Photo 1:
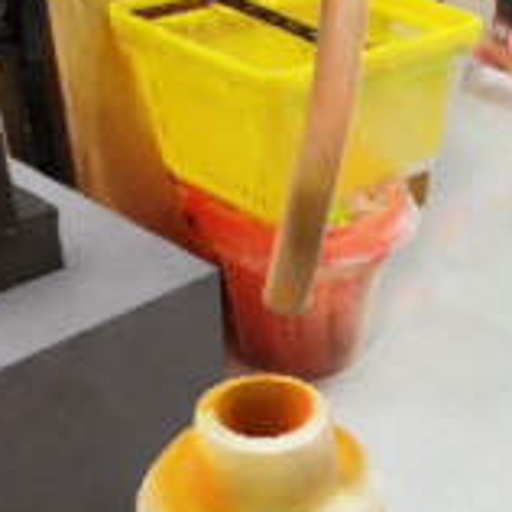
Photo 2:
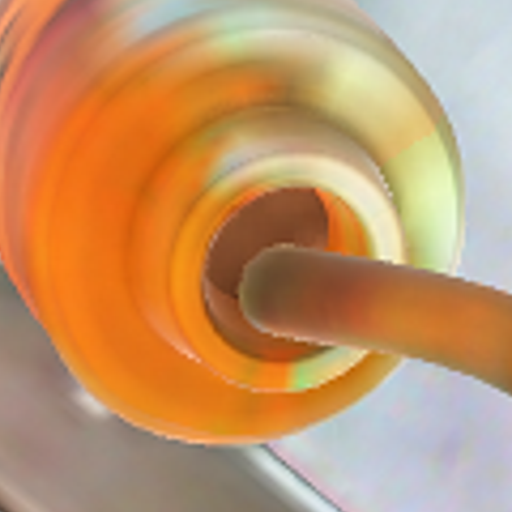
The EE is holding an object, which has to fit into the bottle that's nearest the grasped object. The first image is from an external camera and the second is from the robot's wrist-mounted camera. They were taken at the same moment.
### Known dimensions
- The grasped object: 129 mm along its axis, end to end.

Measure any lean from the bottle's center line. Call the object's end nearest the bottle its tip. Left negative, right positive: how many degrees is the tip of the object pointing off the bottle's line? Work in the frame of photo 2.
-10°
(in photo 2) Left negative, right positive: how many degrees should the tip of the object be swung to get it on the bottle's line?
10°
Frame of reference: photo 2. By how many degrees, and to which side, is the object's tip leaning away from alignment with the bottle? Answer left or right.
10 degrees, left
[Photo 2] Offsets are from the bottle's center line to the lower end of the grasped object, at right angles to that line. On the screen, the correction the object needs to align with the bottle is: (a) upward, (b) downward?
(b) downward
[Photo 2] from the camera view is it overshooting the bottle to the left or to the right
to the left
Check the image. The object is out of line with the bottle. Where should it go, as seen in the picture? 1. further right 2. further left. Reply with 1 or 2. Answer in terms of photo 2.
1
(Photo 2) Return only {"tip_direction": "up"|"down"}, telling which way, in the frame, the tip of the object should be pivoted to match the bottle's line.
{"tip_direction": "up"}
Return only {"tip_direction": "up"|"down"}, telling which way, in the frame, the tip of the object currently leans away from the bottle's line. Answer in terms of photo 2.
{"tip_direction": "down"}
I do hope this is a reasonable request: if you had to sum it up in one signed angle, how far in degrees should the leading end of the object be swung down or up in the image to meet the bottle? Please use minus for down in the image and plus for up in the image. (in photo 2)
+4°
